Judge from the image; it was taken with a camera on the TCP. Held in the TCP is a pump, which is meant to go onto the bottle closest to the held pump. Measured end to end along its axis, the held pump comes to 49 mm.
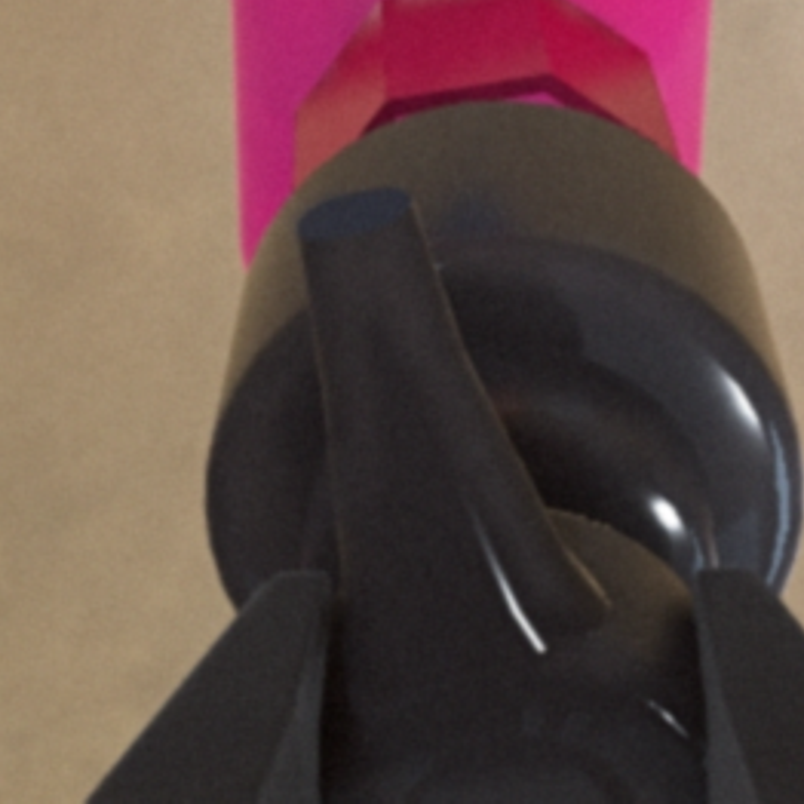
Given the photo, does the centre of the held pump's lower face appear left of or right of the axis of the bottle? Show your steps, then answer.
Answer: Leading end at [501, 346], bottle at [499, 261]
Gap along the axis ≈ 11.3 mm
Pushed straight on, it lands at [491, 266]
Its miss has a component of 8.7 px left
Scale that way ≈ 14.04 px/mm
Offset = 8.7 / 14.04 = 0.6 mm
Answer: Left
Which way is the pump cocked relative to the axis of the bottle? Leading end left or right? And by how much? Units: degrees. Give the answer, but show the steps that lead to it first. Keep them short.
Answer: Leading end at [501, 346]
30 mm back along its center line: [509, 599]
If it were straight, that would be at [535, 621]
The difference has a component of 22.2 px left
At about 18.27 px/mm, that's 22.2 / 18.27 = 1.2 mm
Its tail end leans asin(1.2 / 30) = 2° that way, so its leading end points right
Answer: Right, 2°
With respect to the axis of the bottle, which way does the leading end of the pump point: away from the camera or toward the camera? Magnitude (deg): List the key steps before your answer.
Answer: If it were straight, the pump would be seen about 30° from end-on
It's seen about 27° from end-on
Its tail end leans 30 - 27 = 3° toward the camera, so its leading end points away from the camera
Answer: Away, 3°
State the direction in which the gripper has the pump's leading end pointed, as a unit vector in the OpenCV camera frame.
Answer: [-0.03, -0.40, 0.92]
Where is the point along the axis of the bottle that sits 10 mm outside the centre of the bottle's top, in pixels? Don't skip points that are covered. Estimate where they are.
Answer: [508, 331]
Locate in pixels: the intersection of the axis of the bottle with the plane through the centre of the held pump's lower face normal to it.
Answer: [510, 340]
